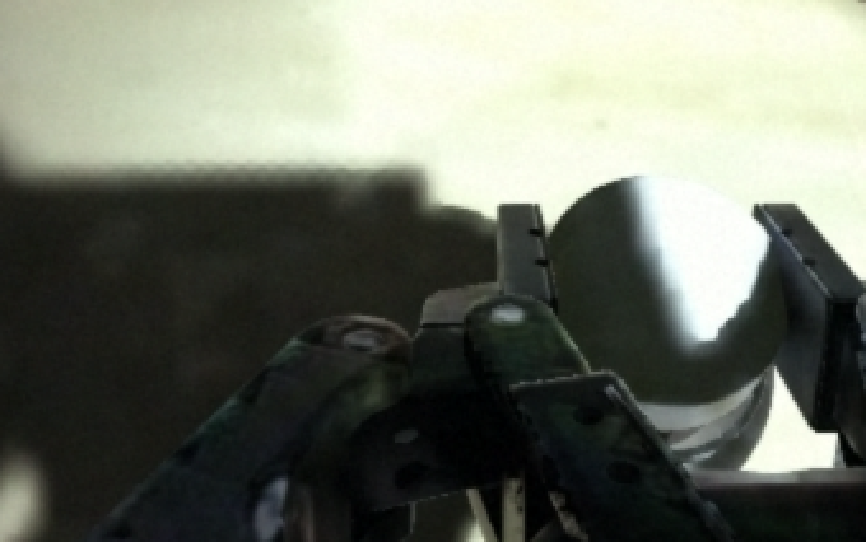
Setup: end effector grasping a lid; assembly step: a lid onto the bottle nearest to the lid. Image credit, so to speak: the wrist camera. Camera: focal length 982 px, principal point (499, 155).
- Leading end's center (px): (653, 310)
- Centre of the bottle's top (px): (670, 355)
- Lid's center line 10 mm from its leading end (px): (663, 285)
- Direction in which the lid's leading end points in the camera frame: [-0.02, 0.52, 0.86]
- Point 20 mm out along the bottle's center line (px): (702, 345)
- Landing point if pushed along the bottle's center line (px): (642, 315)
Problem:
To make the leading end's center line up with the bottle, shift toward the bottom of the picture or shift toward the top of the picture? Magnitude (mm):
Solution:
Down, 6.8 mm
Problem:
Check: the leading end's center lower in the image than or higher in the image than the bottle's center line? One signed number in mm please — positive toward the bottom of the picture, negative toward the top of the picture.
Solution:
-6.8
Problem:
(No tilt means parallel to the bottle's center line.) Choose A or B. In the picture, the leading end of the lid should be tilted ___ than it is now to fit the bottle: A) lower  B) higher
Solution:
B
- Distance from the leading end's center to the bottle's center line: 8.2 mm
